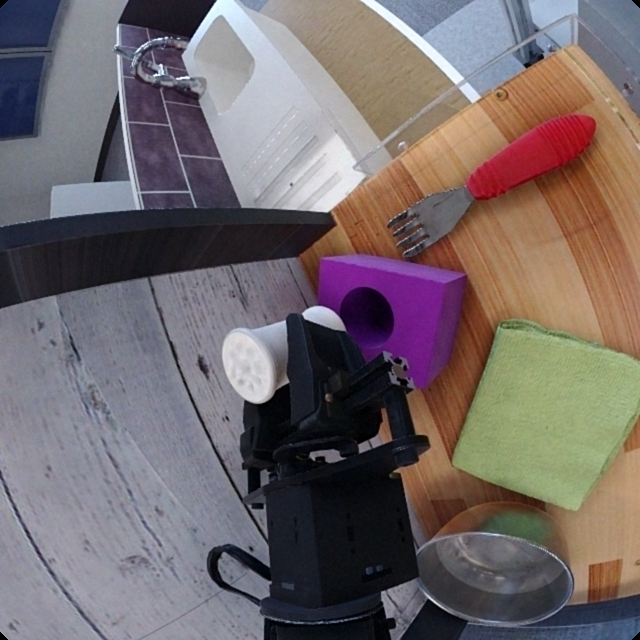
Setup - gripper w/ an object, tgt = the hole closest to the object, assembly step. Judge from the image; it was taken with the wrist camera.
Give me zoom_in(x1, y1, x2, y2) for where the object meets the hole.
zoom_in(160, 180, 430, 450)
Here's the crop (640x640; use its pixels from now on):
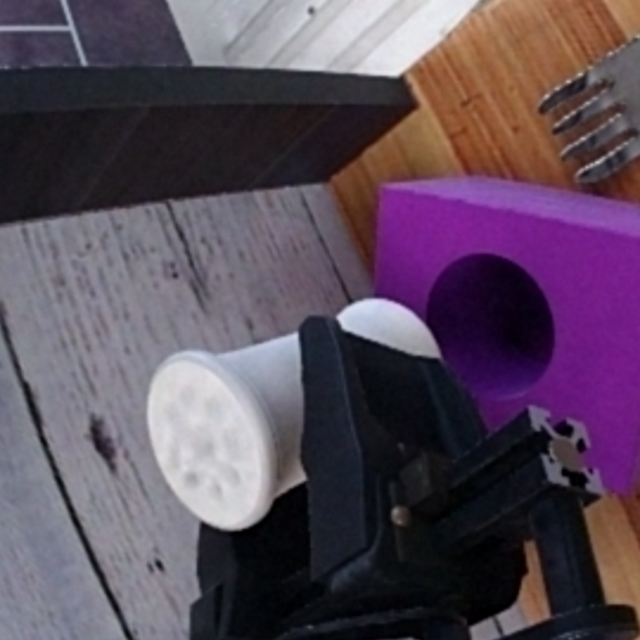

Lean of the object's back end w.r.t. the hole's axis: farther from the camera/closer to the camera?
closer

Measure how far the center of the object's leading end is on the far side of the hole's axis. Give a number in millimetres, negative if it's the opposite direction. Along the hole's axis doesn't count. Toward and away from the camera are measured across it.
+14.1

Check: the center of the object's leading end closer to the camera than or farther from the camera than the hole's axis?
farther

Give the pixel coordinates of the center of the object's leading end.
(386, 369)

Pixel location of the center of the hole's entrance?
(486, 328)

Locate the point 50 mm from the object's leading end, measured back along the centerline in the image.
(203, 443)

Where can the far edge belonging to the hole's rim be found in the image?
(432, 350)

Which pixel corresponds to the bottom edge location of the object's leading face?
(413, 435)

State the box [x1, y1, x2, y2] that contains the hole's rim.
[426, 253, 553, 400]

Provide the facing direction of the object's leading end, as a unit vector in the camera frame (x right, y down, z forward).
[0.59, -0.20, 0.78]

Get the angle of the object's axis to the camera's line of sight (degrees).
39°

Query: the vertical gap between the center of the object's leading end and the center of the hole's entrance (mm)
19.6 mm

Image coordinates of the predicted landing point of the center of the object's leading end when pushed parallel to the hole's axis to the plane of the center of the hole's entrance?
(440, 347)
